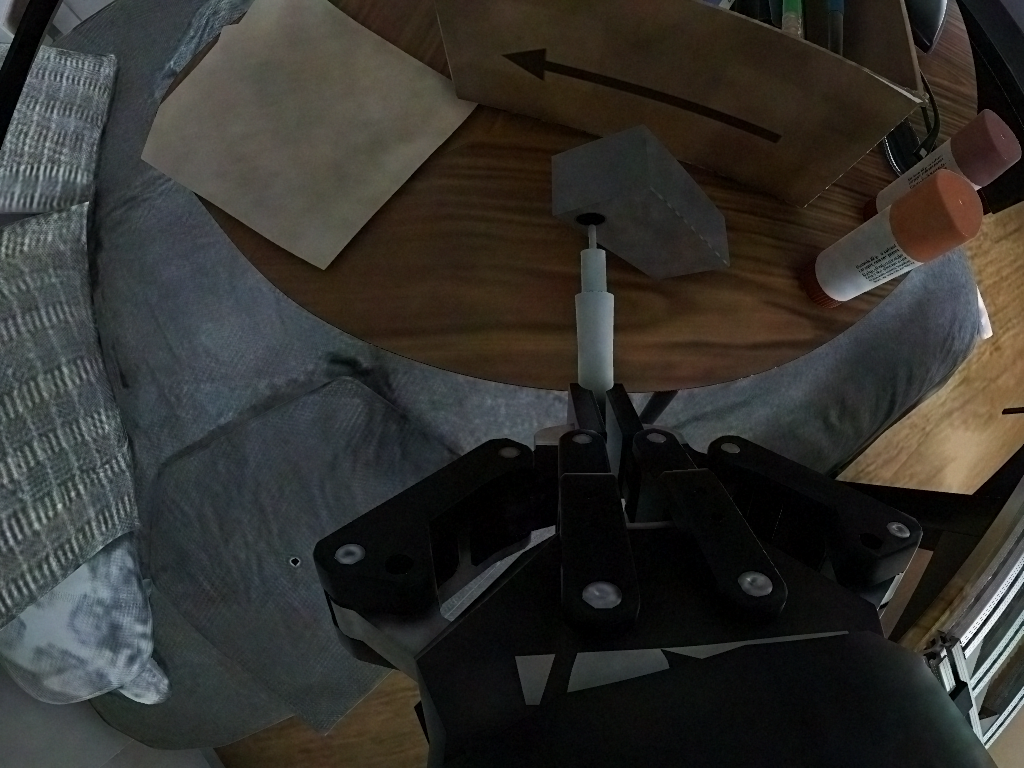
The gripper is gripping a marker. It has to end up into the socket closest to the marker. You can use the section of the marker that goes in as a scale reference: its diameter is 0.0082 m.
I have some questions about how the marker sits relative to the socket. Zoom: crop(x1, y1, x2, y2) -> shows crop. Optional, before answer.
crop(550, 190, 670, 310)
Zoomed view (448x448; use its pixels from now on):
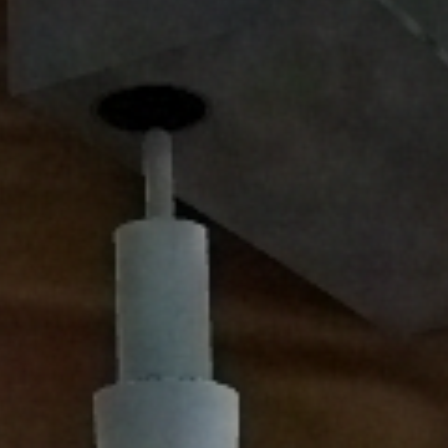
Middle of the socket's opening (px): [151, 109]
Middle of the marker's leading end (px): [156, 128]
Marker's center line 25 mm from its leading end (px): [165, 392]
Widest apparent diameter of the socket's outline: 108 px
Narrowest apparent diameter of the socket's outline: 46 px
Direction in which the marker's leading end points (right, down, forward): [0.00, -1.00, 0.05]
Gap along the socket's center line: 1.0 mm
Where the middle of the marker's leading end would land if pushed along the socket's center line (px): [156, 118]
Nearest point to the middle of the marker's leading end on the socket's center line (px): [152, 120]
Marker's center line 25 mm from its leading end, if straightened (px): [164, 386]

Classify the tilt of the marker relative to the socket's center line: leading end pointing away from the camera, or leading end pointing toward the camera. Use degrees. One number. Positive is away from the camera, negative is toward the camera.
-5

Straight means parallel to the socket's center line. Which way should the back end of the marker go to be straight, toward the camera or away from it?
Toward the camera, by 5°.

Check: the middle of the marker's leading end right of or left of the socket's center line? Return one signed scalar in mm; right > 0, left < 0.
0.4

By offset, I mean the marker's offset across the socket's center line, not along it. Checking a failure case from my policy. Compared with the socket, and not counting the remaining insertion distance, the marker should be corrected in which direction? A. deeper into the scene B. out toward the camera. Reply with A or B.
B

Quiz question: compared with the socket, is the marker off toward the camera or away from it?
Away from it
